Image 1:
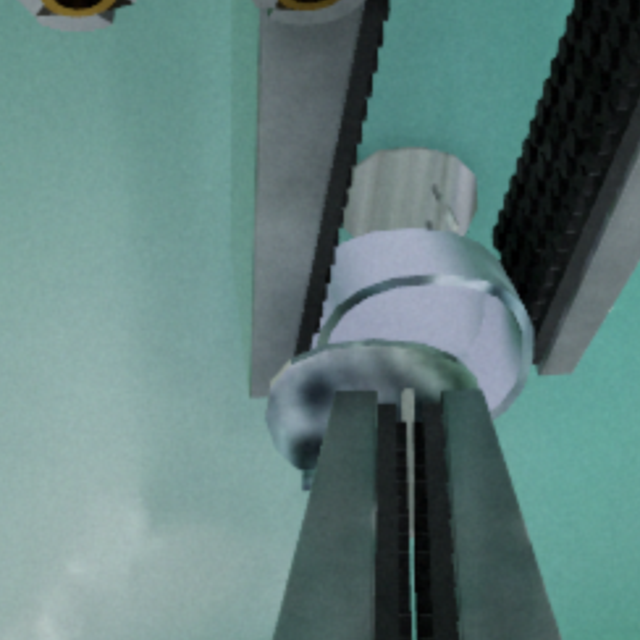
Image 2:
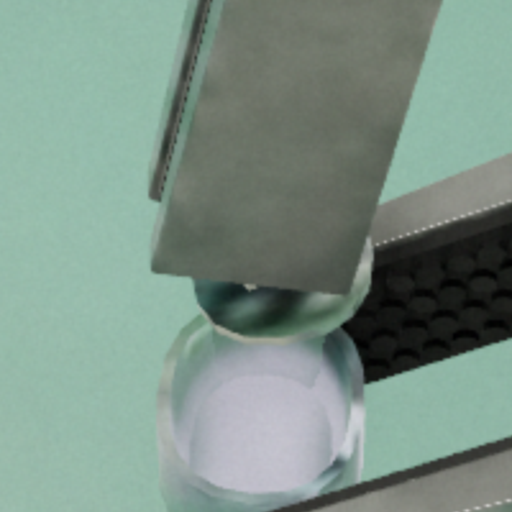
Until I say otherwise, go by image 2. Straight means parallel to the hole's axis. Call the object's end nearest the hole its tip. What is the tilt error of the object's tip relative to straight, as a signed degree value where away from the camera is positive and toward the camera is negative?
-11°

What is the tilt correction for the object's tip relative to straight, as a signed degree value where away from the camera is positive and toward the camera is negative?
+11°

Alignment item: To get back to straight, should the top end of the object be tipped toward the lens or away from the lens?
The top end should be tipped 11° toward the lens.

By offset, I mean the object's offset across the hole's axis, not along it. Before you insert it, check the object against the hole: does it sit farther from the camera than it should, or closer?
Farther

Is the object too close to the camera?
No.

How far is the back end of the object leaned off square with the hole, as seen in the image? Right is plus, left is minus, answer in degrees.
-8°

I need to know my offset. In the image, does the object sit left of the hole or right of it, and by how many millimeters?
Right of it, 2.1 mm
